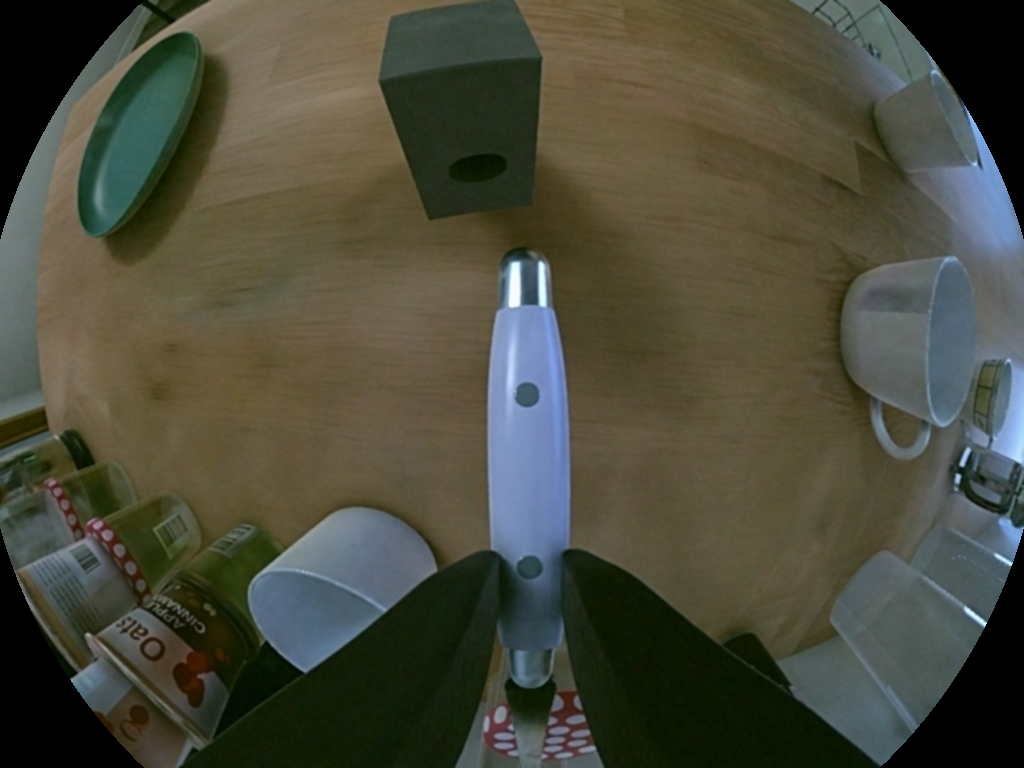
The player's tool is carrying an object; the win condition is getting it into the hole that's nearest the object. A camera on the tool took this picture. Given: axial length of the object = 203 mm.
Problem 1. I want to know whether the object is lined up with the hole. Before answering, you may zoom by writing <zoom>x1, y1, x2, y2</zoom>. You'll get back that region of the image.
<zoom>370, 30, 790, 450</zoom>
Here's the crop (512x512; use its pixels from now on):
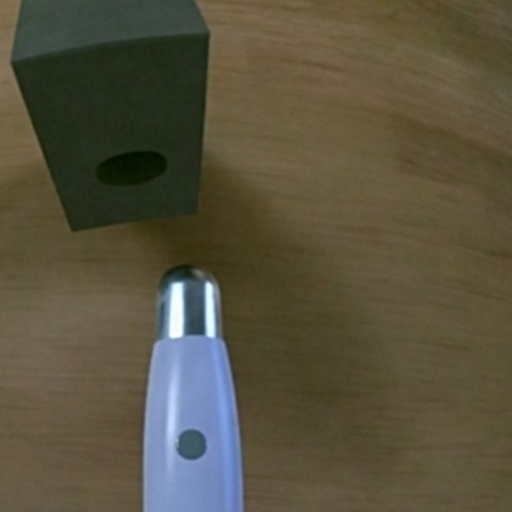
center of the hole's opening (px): (131, 169)
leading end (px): (186, 267)
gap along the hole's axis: 34.2 mm
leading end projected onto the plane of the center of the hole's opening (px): (163, 151)
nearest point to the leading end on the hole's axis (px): (148, 283)
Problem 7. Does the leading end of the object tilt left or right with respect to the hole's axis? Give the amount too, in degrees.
7° right
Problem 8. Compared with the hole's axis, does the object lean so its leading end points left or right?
right
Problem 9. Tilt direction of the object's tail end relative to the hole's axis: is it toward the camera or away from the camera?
toward
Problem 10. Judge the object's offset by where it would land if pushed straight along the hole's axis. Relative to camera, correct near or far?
Far
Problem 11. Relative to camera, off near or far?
Near
